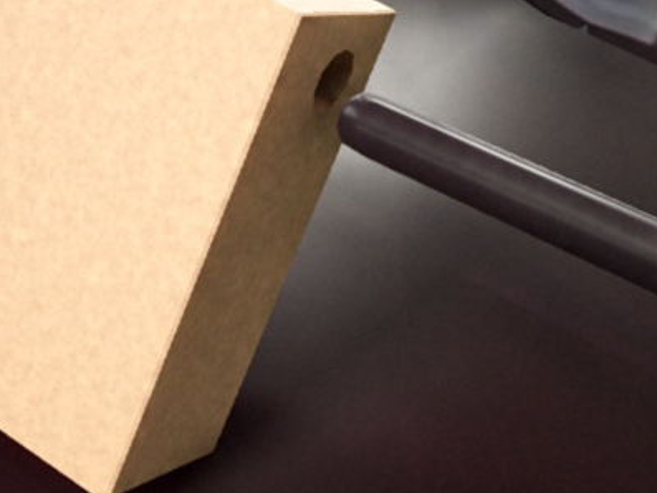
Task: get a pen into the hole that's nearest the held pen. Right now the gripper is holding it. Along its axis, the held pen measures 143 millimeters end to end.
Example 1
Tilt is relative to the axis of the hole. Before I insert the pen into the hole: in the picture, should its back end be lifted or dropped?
Dropped
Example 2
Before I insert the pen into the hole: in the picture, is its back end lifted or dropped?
Lifted
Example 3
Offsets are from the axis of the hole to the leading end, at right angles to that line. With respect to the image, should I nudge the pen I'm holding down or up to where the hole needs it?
up
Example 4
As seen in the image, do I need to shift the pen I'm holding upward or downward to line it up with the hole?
upward
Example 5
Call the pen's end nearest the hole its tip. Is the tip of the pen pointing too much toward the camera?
No
